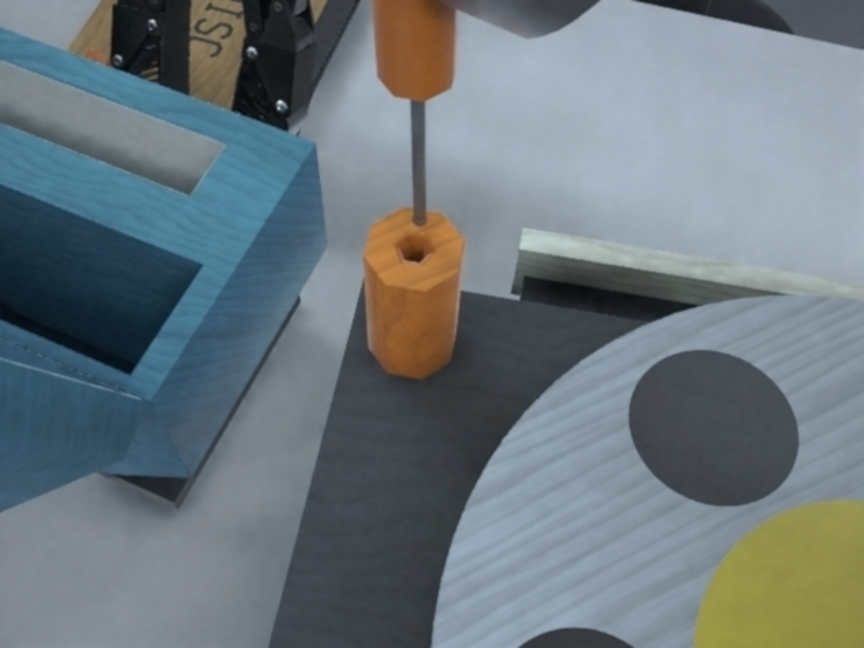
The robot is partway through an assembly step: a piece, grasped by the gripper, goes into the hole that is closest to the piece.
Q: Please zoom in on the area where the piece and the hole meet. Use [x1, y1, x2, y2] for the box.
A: [340, 120, 510, 290]
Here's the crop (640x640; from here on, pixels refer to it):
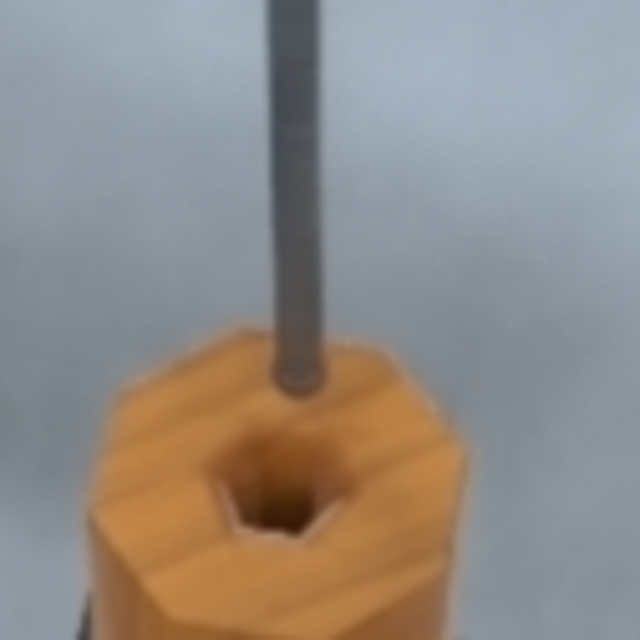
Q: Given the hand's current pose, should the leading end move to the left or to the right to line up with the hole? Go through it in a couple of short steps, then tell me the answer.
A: Leading end at (299, 387), hole at (279, 479)
Gap along the axis ≈ 1.3 mm
Pushed straight in, it lands at (299, 399)
Its miss has a component of 18.2 px to the right
Scale that way ≈ 16.46 px/mm
Offset = 18.2 / 16.46 = 1.1 mm
Final answer: left
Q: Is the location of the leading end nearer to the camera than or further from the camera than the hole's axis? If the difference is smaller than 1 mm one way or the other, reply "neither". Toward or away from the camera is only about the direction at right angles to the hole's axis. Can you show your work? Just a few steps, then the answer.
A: Leading end at (299, 387), hole at (279, 479)
Gap along the axis ≈ 1.3 mm
Pushed straight in, it lands at (299, 399)
Its miss has a component of 80.2 px further from the camera
Scale that way ≈ 13.61 px/mm
Offset = 80.2 / 13.61 = 5.9 mm
Final answer: further
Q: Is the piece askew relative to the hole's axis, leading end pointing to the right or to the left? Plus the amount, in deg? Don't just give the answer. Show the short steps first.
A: Leading end at (299, 387)
30 mm back along its center line: (294, 66)
If it were straight, that would be at (309, 62)
The difference has a component of 14.9 px to the left
At about 18.62 px/mm, that's 14.9 / 18.62 = 0.8 mm
Its upper end leans asin(0.8 / 30) = 2° that way, so its leading end points to the right
Final answer: 2° right
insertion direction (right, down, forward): [-0.03, 0.49, 0.87]
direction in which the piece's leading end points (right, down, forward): [0.00, 0.48, 0.88]
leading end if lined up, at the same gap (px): (279, 466)
